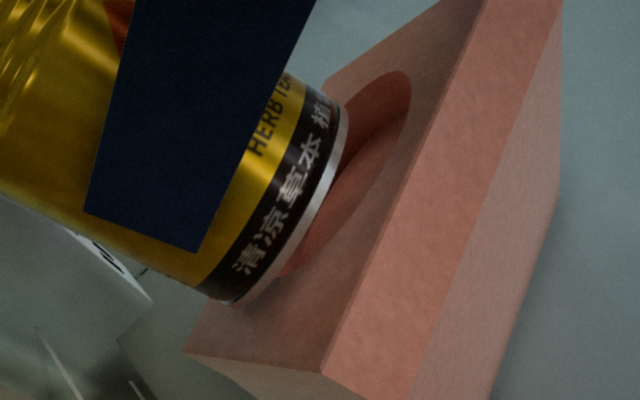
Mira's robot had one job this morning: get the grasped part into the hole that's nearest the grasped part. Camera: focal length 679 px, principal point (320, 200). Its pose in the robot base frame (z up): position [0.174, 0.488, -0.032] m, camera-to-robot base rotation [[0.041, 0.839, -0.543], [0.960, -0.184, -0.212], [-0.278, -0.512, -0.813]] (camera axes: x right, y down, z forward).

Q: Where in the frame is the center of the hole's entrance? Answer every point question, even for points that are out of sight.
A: (330, 171)

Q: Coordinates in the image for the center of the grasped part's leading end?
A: (284, 204)

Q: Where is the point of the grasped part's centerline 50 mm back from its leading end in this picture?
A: (123, 116)

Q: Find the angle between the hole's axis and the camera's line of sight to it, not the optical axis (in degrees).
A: 73°

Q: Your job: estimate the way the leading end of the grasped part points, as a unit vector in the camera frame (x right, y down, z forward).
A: [0.84, 0.47, 0.28]

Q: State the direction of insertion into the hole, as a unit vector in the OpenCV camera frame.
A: [0.79, 0.53, 0.31]

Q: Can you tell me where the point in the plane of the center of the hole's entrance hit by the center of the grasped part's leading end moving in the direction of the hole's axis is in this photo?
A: (298, 213)

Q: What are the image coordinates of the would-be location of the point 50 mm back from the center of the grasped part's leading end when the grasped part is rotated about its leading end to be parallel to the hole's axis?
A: (130, 105)

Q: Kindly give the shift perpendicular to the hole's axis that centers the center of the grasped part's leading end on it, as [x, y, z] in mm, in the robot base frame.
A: [-8.0, 11.7, 6.2]

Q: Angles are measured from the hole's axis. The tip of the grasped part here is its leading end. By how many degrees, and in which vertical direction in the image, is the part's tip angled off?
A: 4° up

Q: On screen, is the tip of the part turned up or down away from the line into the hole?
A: up

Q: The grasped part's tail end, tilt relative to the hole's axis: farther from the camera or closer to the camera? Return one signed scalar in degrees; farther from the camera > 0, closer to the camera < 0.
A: 1

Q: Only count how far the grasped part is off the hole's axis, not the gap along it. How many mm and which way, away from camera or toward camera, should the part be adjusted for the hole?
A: 3.2 mm toward the camera.

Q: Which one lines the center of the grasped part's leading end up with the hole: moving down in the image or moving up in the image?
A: up

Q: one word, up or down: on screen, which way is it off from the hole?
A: down

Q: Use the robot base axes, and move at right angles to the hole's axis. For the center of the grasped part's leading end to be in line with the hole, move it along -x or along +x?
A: -x
